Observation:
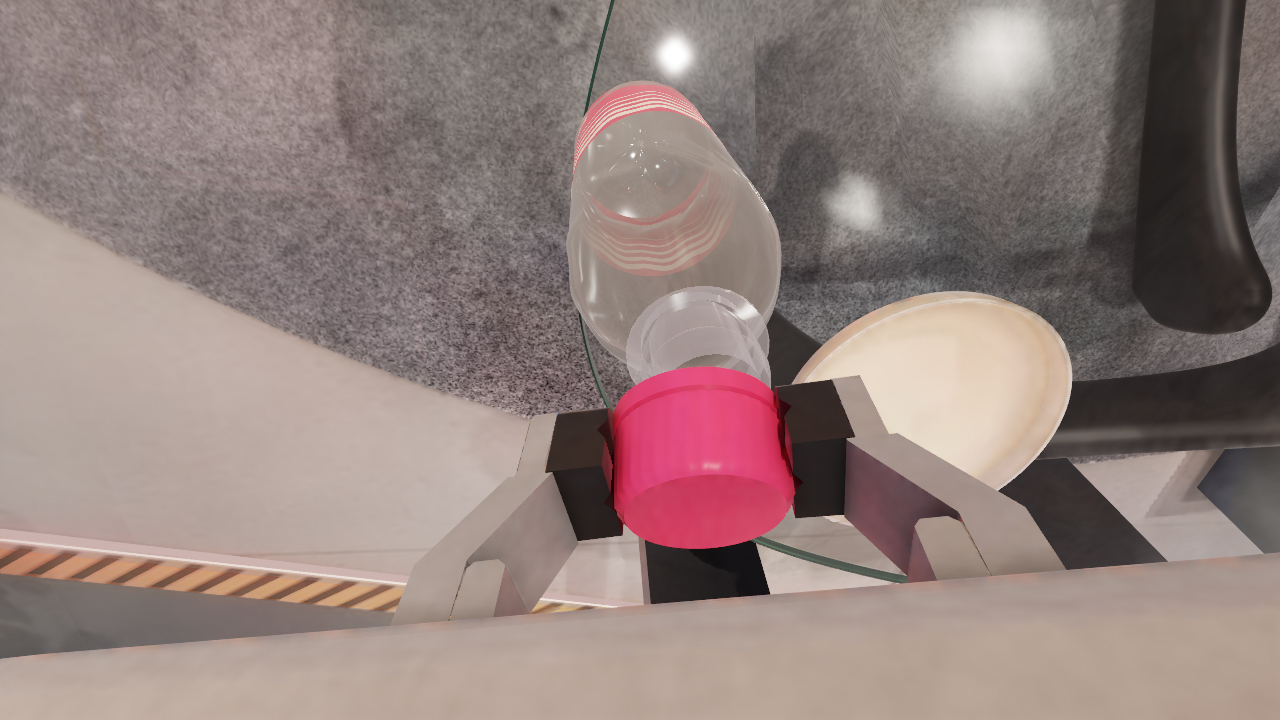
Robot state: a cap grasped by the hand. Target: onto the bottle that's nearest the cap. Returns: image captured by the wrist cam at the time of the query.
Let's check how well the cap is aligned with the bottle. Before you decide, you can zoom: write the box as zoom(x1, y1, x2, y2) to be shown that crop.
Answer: zoom(530, 280, 880, 630)
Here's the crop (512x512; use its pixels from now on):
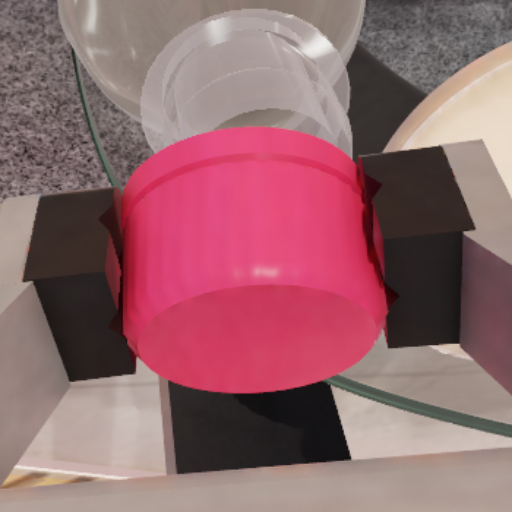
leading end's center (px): (242, 204)
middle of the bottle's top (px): (264, 173)
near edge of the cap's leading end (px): (217, 130)
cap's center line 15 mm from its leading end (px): (252, 310)
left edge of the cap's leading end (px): (125, 221)
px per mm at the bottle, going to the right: 7.2
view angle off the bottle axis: 38°
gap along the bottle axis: 10 mm
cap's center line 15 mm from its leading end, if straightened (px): (261, 287)
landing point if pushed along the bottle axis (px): (231, 158)

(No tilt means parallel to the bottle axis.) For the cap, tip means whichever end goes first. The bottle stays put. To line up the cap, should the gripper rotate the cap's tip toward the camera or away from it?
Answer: Rotate the tip 15° away from the camera.

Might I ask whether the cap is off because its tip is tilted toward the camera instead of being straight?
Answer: Yes

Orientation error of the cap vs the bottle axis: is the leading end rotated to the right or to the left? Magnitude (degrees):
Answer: right, 7°

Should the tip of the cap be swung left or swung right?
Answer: It should be swung left.

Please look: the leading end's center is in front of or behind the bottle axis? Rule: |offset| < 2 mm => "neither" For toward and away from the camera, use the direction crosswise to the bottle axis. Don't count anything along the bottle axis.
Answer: in front
